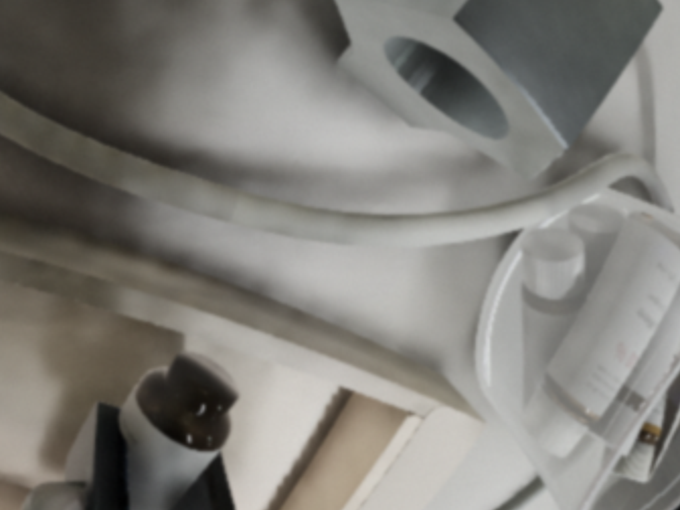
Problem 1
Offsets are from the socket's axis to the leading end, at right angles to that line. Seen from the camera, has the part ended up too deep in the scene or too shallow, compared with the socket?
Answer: Too deep
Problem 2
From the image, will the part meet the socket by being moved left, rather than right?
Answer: No
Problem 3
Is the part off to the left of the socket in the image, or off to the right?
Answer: It's off to the left.
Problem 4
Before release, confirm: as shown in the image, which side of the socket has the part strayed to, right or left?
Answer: Left
